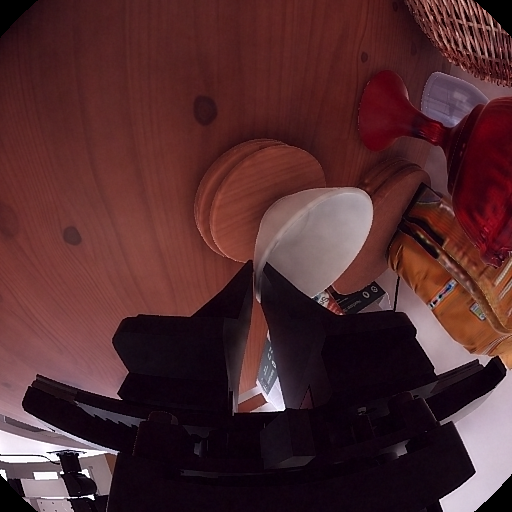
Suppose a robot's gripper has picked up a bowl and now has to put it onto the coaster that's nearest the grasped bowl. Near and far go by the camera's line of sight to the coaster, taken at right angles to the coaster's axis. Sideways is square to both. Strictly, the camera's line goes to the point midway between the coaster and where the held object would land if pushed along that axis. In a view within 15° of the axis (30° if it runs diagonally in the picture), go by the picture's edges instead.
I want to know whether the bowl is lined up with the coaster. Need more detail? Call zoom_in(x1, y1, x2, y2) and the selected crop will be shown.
zoom_in(130, 80, 380, 330)
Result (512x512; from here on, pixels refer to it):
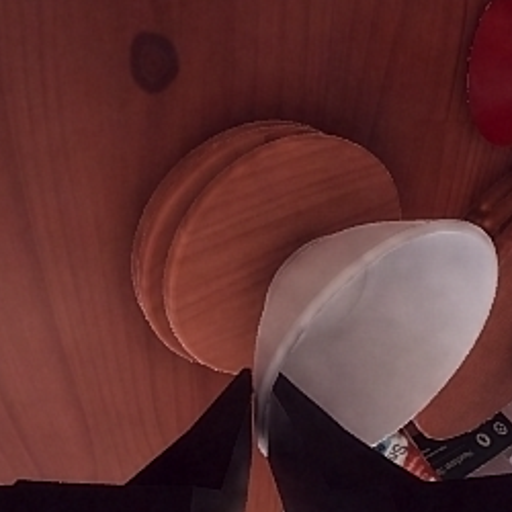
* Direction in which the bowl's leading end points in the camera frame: [-0.49, -0.63, 0.61]
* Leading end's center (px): x=318, y=288
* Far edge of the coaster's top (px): x=355, y=324
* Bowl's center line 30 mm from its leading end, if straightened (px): x=375, y=344
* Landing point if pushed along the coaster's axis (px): x=310, y=281
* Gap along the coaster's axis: 4.3 mm

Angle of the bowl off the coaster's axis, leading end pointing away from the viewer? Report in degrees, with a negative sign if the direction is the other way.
-1

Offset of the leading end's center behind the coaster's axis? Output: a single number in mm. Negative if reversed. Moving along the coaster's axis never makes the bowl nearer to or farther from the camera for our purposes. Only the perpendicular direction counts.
7.4
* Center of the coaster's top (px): x=299, y=271
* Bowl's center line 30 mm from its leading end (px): x=376, y=344
